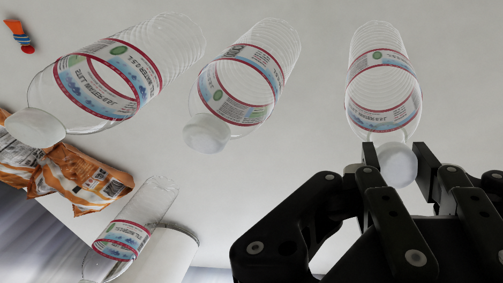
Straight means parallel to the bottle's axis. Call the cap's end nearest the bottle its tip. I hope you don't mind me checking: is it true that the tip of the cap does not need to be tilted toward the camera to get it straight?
No

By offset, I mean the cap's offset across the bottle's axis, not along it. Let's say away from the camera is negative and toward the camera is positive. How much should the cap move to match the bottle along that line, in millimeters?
+5.8 mm

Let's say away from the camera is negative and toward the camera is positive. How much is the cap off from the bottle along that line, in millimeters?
-5.8 mm

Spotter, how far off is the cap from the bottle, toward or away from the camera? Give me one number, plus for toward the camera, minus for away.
-5.8 mm

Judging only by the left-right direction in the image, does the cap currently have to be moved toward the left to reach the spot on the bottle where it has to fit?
Yes

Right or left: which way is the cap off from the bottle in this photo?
It's off to the right.

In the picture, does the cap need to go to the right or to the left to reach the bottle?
It needs to go to the left.

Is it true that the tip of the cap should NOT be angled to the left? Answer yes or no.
yes
